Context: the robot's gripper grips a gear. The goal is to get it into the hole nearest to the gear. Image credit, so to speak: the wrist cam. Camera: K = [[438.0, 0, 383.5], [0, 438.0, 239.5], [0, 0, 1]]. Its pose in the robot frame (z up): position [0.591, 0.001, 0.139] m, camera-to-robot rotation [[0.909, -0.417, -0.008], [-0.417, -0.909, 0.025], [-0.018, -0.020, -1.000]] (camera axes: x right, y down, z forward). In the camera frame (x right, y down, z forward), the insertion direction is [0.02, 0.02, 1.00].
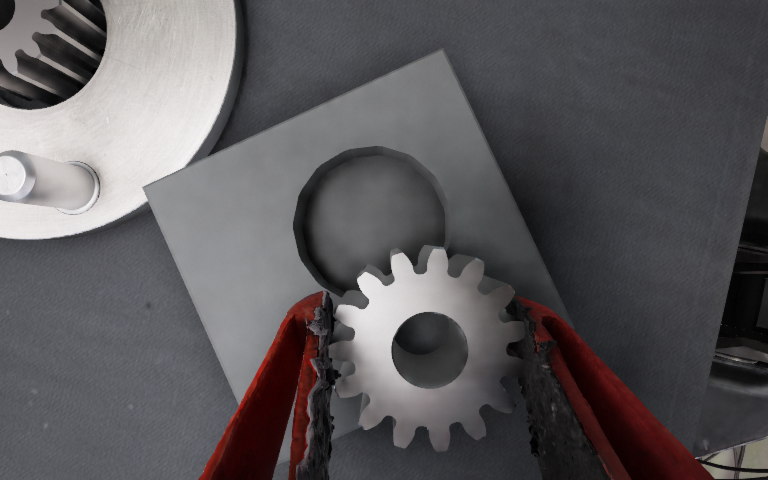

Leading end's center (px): [420, 325]
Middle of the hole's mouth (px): [372, 224]
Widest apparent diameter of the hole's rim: 158 px
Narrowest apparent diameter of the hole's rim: 156 px
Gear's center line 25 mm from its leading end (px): [429, 349]
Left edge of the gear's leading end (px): [339, 325]
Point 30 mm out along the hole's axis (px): [365, 217]
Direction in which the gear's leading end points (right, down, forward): [0.00, 0.00, 1.00]

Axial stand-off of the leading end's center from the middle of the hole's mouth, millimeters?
Can't tell exactly when looking along the axis: about 0 to 8 mm. A side view would help.
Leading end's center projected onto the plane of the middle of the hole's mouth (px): [418, 322]

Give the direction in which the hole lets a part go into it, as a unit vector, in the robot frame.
[0.00, 0.00, -1.00]

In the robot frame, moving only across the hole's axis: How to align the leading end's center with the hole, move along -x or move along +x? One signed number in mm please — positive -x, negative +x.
0

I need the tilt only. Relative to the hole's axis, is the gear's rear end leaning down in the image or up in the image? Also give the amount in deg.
Down, 1°

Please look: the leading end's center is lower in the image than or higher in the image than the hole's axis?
Lower

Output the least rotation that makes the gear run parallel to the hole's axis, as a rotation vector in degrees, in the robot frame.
[-1, 0, 0]
